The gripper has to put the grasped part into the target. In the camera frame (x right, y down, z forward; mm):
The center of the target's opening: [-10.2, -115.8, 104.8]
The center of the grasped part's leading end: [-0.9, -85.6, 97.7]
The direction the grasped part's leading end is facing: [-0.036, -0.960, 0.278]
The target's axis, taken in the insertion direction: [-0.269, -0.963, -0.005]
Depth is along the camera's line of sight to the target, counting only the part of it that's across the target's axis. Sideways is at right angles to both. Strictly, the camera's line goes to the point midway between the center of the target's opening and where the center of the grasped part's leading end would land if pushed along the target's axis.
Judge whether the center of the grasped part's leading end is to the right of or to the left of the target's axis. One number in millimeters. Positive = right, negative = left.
2.4
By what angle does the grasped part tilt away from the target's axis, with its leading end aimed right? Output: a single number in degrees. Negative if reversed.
9.2
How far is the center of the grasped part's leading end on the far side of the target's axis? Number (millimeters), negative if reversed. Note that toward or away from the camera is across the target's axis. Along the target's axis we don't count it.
-6.9
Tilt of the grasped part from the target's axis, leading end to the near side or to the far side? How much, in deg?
19.1° to the far side
